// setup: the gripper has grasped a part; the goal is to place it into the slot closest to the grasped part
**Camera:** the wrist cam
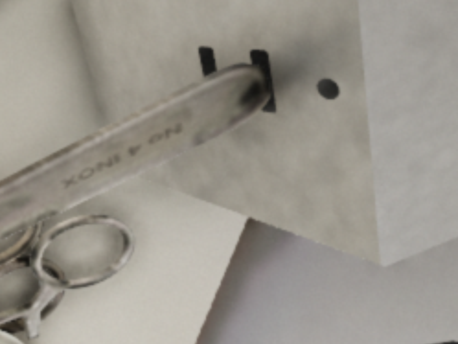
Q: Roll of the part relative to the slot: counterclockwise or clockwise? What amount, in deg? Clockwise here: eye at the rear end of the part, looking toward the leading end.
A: Clockwise, 1°
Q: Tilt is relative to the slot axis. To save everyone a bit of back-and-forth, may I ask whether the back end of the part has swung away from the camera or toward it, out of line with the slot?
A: Away
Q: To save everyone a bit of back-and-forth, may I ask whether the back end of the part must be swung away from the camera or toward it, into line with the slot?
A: Toward
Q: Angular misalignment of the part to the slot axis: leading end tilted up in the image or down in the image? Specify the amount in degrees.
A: 0°
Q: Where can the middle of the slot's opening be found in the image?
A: (263, 81)
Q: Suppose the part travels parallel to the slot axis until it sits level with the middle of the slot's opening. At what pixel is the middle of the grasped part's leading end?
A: (271, 77)
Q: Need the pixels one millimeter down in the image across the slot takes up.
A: 5.2
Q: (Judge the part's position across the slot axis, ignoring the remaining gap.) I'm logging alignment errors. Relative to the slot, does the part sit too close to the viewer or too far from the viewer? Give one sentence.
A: It sits too close to the viewer.
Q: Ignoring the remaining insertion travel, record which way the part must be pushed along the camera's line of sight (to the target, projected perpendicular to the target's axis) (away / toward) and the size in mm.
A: Away, 2 mm
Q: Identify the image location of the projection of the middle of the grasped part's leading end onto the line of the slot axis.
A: (256, 84)
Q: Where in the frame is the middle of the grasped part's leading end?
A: (264, 80)
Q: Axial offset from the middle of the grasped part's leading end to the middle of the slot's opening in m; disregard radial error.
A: 0.001 m
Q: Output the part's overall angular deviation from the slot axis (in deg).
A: 4°
